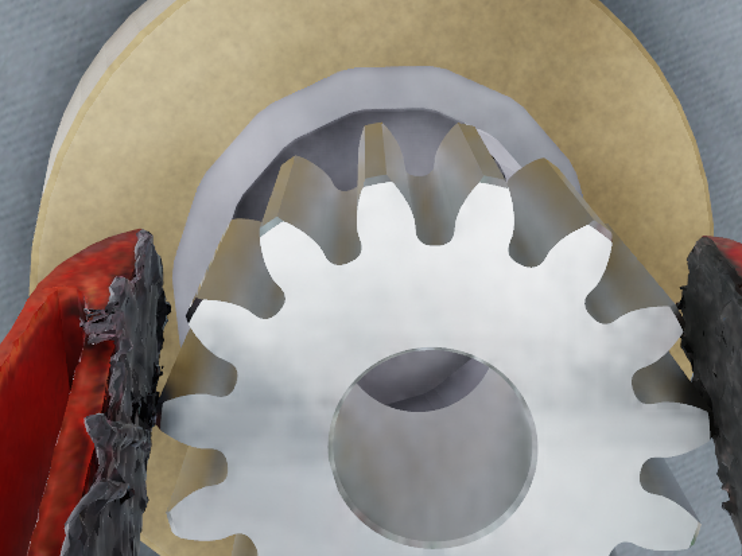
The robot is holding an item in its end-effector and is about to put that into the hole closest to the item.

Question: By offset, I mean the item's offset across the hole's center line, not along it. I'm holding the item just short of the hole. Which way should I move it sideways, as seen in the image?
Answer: Right.
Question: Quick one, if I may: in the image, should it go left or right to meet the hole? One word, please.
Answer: right
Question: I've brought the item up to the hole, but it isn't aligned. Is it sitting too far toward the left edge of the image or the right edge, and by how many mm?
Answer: The left edge, 5 mm
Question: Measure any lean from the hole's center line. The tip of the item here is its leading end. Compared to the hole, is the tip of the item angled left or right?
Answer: Right.
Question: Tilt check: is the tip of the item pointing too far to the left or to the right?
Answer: right
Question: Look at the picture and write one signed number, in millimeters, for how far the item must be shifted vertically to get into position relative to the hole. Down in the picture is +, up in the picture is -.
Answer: +3 mm
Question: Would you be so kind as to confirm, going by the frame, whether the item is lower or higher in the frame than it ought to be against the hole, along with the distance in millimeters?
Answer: Higher, 3 mm
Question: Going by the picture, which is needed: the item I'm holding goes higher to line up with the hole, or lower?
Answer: lower
